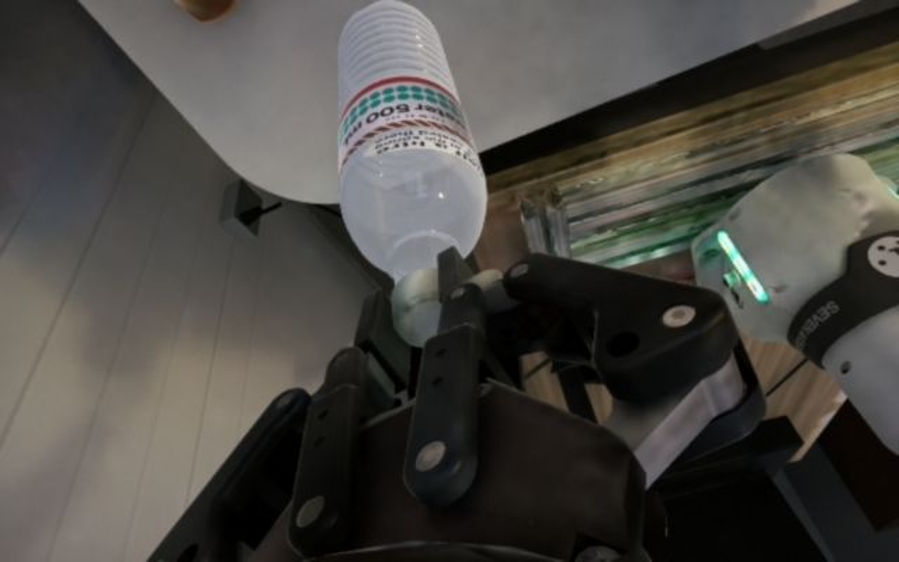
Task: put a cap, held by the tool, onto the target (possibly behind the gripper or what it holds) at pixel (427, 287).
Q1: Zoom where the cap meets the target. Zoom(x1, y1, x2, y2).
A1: zoom(340, 240, 490, 390)
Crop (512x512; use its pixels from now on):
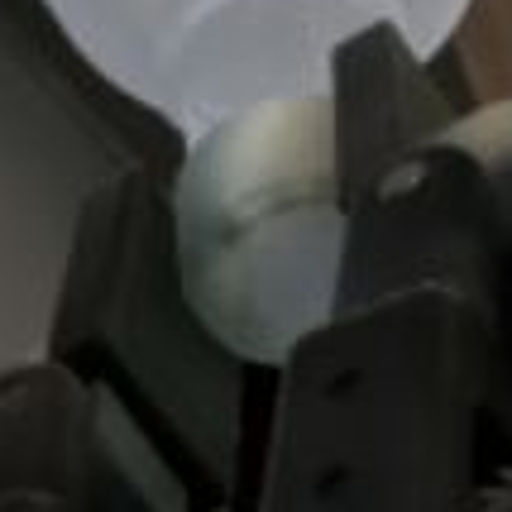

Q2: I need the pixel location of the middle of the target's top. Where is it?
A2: x=299, y=159

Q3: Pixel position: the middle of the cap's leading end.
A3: x=300, y=193

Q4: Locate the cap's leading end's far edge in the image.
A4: x=315, y=281

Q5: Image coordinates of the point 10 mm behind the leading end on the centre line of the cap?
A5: x=312, y=257

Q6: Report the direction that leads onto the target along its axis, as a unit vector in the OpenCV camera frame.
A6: [-0.15, -0.75, 0.64]

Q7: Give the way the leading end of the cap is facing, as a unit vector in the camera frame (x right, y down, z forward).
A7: [-0.16, -0.63, 0.76]

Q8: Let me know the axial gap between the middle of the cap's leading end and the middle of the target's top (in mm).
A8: 3.1 mm

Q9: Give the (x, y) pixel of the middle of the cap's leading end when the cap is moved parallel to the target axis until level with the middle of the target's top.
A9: x=296, y=171

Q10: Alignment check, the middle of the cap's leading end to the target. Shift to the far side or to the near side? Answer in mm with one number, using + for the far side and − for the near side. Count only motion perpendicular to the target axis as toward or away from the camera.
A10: -2.0

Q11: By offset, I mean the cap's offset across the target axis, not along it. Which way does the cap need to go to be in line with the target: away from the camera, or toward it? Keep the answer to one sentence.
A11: It needs to go toward the camera.

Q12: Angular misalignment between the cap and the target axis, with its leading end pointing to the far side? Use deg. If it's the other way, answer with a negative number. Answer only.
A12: 10

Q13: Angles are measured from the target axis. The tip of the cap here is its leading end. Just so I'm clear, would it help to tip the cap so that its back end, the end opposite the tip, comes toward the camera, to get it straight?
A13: No
